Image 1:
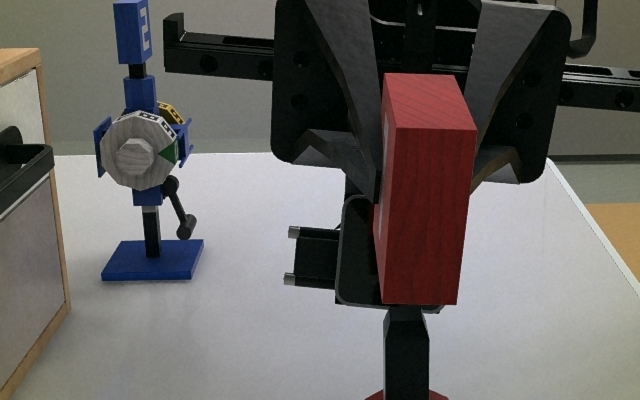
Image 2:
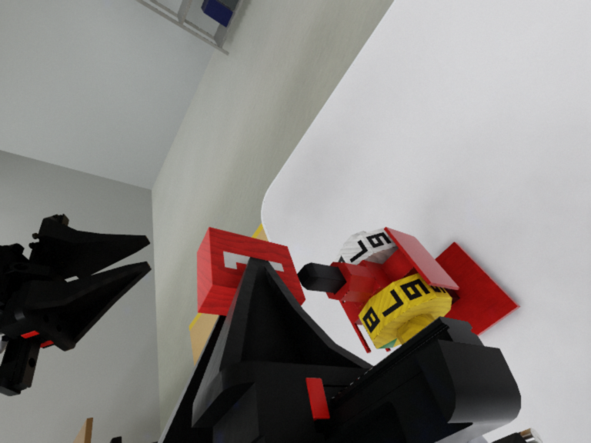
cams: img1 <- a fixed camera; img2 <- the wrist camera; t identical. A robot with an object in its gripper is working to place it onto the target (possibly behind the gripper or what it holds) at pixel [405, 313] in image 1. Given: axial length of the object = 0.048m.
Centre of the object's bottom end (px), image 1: (411, 265)
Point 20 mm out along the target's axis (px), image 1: (405, 245)
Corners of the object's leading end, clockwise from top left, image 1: (372, 229), (437, 231), (456, 306), (382, 304)
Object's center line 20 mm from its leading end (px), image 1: (417, 199)
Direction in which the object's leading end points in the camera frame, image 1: [-0.04, 0.90, 0.44]
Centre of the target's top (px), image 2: (303, 274)
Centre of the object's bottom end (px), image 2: (288, 282)
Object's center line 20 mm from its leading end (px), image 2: (255, 276)
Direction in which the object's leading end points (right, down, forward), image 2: [0.84, 0.25, 0.48]
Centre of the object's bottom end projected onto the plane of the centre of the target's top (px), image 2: (304, 284)
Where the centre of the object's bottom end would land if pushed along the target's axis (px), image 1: (411, 305)
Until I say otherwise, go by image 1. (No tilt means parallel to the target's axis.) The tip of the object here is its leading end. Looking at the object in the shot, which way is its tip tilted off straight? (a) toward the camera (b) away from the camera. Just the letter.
b
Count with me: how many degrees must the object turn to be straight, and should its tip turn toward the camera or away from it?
7 degrees, toward the camera.
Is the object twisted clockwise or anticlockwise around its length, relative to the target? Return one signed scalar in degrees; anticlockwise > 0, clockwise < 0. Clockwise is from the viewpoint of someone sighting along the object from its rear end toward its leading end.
7
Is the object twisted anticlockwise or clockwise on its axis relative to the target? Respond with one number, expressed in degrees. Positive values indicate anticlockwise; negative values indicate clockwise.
7
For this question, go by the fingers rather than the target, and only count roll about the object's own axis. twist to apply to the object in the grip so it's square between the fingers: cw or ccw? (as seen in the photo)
cw
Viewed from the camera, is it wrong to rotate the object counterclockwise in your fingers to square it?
Yes
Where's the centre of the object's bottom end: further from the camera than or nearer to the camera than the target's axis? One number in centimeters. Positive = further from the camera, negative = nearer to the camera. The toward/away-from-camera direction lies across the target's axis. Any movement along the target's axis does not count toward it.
0.53
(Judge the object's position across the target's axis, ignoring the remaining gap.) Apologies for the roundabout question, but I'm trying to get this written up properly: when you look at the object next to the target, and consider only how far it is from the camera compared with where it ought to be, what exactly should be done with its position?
Move it closer to the camera
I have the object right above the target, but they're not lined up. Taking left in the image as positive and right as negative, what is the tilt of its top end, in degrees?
-4°
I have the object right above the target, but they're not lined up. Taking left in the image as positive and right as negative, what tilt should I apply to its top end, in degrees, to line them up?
4°
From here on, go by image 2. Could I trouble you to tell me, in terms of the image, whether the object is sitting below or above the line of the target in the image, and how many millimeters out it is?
Below, 5.2 mm
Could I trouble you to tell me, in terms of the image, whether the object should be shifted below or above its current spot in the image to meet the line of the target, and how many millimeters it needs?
Above, 5.2 mm
